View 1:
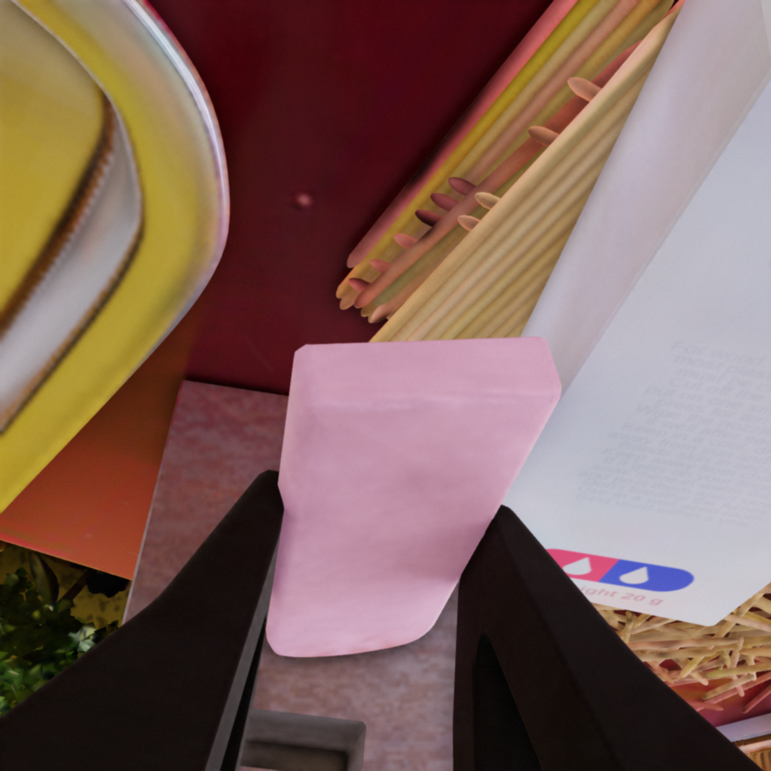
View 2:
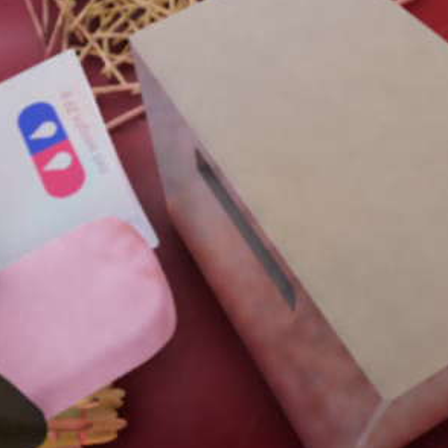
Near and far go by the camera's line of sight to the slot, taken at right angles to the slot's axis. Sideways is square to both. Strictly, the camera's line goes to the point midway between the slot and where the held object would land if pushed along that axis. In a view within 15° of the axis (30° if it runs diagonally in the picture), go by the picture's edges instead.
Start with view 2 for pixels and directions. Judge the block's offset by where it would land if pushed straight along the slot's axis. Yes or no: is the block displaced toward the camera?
No
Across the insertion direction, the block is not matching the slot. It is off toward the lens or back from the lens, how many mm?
Back from the lens, 14.5 mm.
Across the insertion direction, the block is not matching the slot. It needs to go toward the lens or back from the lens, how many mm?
Toward the lens, 14.5 mm.
